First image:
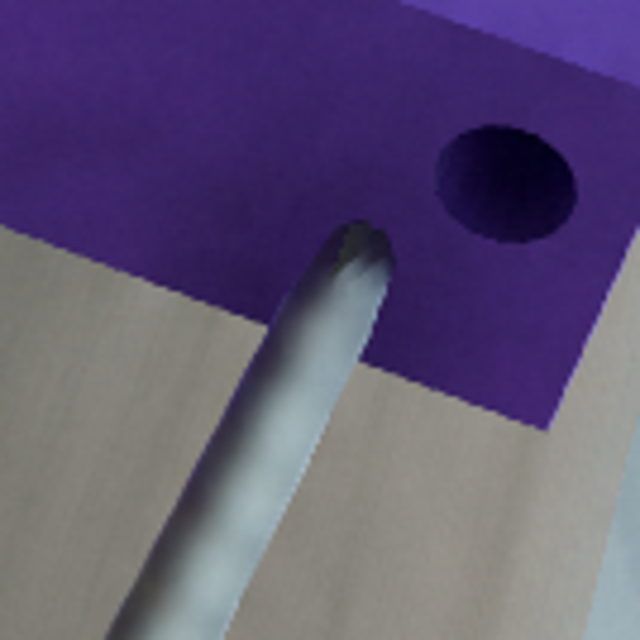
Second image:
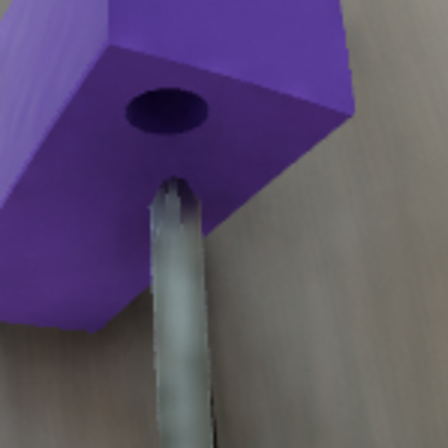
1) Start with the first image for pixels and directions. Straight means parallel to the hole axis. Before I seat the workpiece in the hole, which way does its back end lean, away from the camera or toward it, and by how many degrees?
Away from the camera, by 2 degrees.

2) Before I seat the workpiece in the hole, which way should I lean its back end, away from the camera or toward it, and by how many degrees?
Toward the camera, by 2 degrees.

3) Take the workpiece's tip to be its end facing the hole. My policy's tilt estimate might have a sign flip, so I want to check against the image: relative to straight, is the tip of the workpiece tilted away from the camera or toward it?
The tip is tilted toward the camera.

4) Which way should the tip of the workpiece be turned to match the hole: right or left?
Left

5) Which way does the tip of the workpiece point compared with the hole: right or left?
Right

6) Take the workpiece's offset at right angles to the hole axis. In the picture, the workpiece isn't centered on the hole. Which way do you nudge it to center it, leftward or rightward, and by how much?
Rightward, 6.2 mm

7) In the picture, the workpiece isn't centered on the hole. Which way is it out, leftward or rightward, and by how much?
Leftward, 6.2 mm

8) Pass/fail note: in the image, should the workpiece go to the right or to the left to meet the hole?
To the right

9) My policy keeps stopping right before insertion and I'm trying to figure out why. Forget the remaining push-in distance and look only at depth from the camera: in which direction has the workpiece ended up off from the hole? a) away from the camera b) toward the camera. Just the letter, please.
a

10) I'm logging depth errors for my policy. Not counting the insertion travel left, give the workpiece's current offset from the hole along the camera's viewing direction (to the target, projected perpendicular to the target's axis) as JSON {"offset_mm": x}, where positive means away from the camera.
{"offset_mm": 3.8}

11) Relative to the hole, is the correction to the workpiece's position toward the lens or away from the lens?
Toward the lens
